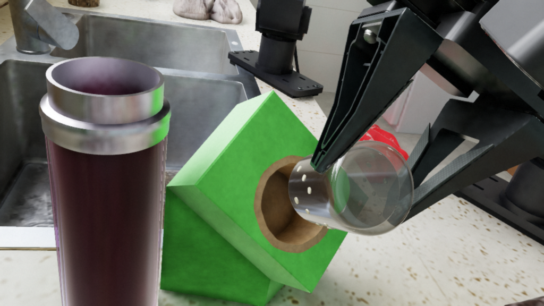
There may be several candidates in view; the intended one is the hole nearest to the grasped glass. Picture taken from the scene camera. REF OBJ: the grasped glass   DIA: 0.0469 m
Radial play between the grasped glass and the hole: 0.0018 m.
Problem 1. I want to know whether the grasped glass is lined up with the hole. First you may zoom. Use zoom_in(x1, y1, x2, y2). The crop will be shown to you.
zoom_in(210, 26, 490, 306)
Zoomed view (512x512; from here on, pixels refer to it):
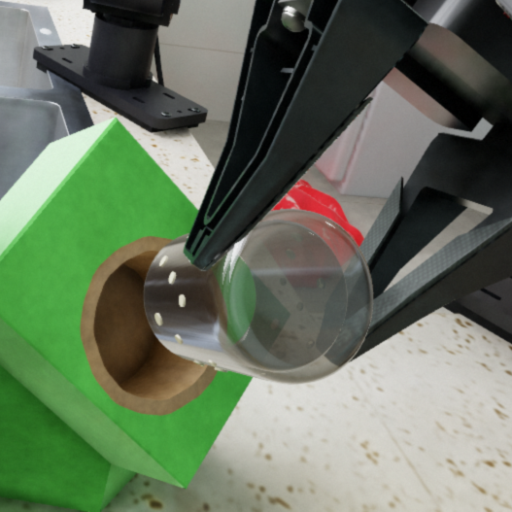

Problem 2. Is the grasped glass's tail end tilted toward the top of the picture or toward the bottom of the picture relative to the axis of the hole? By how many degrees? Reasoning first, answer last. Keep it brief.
Leading end at x=201, y=296
50 mm back along its center line: x=279, y=295
If it were straight, that would be at x=311, y=294
The difference has a component of 1.8 px toward the bottom of the picture
At about 3.62 px/mm, that's 1.8 / 3.62 = 0.5 mm
Its tail end leans asin(0.5 / 50) = 1° that way, so its leading end points toward the top of the picture
=> 1° down

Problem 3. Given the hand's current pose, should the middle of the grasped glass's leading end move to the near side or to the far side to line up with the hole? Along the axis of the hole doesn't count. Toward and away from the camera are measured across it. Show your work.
Leading end at x=201, y=296, hole at x=158, y=324
Gap along the axis ≈ 10.5 mm
Pushed straight in, it lands at x=182, y=296
Its miss has a component of 24.4 px to the far side
Scale that way ≈ 2.39 px/mm
Offset = 24.4 / 2.39 = 10.2 mm
=> Near side

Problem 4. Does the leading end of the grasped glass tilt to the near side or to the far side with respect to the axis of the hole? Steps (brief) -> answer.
Leading end at x=201, y=296
50 mm back along its center line: x=279, y=295
If it were straight, that would be at x=311, y=294
The difference has a component of 29.0 px to the near side
At about 2.65 px/mm, that's 29.0 / 2.65 = 10.9 mm
Its tail end leans asin(10.9 / 50) = 13° that way, so its leading end points to the far side
=> Far side
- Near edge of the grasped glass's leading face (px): x=141, y=295
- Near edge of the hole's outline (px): x=93, y=325
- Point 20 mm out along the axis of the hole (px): x=194, y=326
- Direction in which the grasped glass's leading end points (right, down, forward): [-0.32, 0.08, 0.94]
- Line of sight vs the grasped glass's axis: 25°
